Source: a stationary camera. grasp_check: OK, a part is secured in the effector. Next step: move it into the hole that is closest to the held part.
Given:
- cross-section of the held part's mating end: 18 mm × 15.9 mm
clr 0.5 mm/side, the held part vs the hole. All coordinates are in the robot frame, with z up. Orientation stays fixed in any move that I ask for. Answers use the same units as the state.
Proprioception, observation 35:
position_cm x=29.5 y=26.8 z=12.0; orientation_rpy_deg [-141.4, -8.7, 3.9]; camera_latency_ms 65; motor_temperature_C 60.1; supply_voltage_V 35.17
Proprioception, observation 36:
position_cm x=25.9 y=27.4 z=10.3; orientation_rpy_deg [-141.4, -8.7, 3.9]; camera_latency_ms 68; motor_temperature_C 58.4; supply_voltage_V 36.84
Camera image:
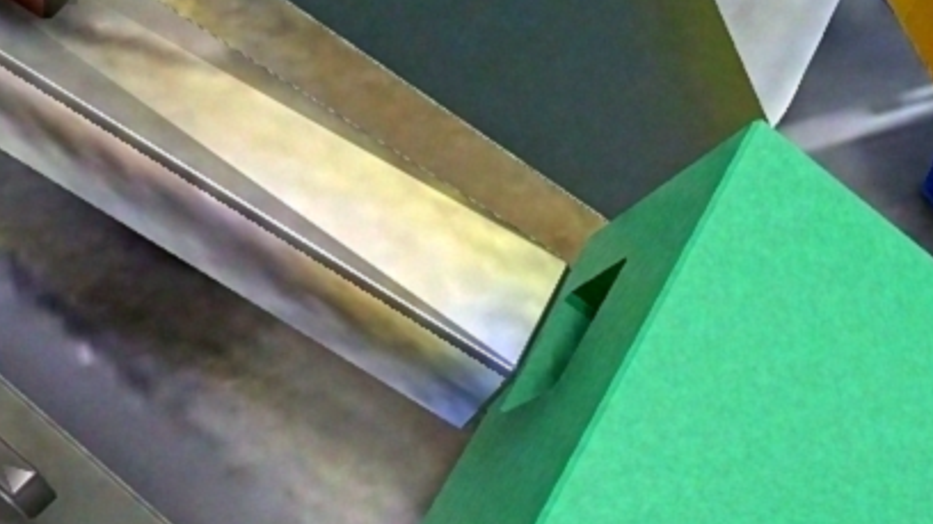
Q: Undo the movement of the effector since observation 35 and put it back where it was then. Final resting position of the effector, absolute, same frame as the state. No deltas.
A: x=29.5 y=26.8 z=12.0
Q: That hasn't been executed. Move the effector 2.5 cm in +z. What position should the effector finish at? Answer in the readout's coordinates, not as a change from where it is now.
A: x=25.9 y=27.4 z=12.8
